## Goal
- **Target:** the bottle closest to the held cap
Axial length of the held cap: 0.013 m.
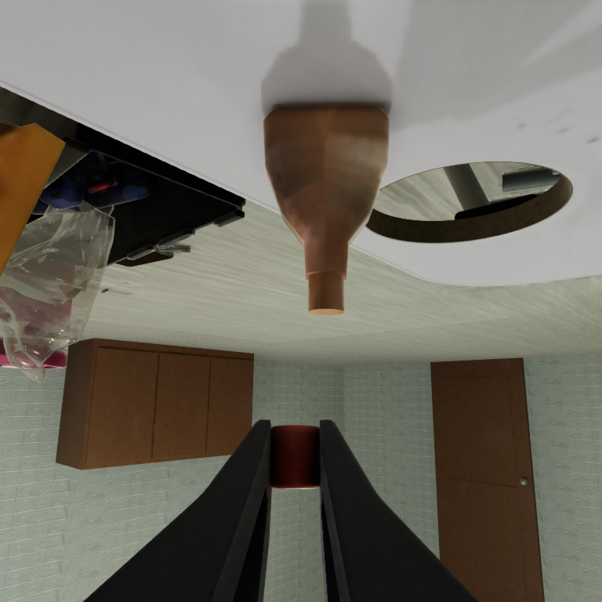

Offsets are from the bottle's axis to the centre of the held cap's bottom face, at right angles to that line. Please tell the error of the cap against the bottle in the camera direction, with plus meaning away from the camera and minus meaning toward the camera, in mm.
-3.4 mm
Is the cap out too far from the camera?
No
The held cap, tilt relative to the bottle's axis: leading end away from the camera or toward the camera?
Away
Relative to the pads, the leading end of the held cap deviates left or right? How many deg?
0 deg
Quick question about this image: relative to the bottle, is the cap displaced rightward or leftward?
It's displaced leftward.
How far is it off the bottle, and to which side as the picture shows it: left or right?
7.4 mm to the left
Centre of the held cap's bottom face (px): [295, 427]
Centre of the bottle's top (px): [326, 312]
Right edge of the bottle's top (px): [344, 312]
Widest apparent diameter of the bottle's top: 36 px
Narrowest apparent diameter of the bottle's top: 7 px
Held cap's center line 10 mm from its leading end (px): [295, 472]
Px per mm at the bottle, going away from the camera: 0.7
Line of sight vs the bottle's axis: 80 deg
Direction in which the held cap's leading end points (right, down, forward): [0.00, -0.94, 0.35]
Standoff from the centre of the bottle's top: 28.3 mm
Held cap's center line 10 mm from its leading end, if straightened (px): [294, 471]
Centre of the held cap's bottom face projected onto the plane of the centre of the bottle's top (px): [296, 309]
